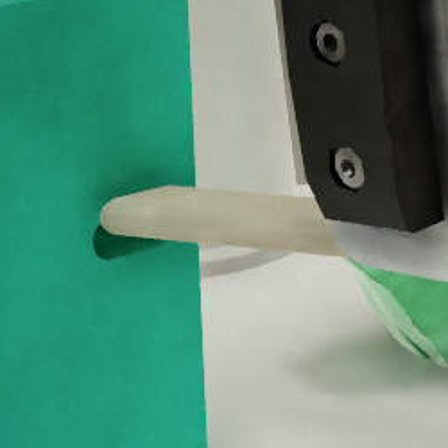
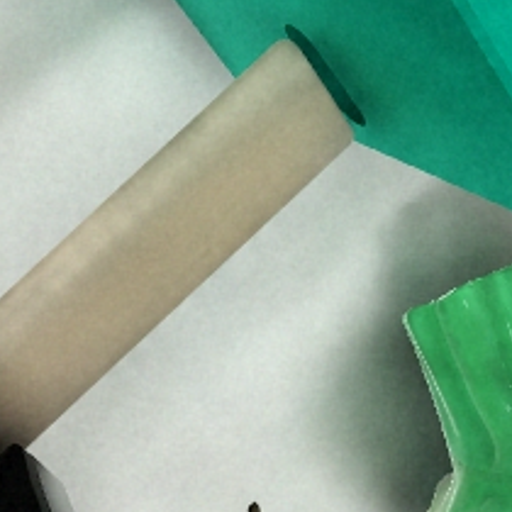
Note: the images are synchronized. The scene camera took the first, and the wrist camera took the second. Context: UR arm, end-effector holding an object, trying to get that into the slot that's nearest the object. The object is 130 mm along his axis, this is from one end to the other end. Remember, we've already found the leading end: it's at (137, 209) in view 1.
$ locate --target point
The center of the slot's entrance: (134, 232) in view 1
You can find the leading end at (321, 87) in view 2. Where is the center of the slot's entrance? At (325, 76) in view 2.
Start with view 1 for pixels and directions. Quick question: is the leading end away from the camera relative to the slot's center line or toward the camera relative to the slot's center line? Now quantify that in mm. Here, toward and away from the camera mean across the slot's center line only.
toward, 2 mm
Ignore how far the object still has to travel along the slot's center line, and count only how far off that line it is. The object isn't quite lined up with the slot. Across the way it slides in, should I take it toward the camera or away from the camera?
away
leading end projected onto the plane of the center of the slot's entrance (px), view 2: (336, 73)
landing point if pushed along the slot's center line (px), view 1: (126, 207)
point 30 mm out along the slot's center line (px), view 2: (117, 266)
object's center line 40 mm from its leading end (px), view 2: (34, 359)
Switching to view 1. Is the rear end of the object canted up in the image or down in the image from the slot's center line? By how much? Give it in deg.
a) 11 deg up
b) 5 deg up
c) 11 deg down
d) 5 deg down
b
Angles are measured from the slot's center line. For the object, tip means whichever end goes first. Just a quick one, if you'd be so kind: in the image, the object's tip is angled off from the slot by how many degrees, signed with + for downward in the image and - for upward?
+5°
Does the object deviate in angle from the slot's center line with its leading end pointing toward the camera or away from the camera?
away
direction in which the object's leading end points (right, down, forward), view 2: [0.73, -0.68, 0.12]
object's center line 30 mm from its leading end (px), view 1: (299, 221)
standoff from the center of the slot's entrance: 2 mm
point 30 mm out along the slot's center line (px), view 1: (303, 267)
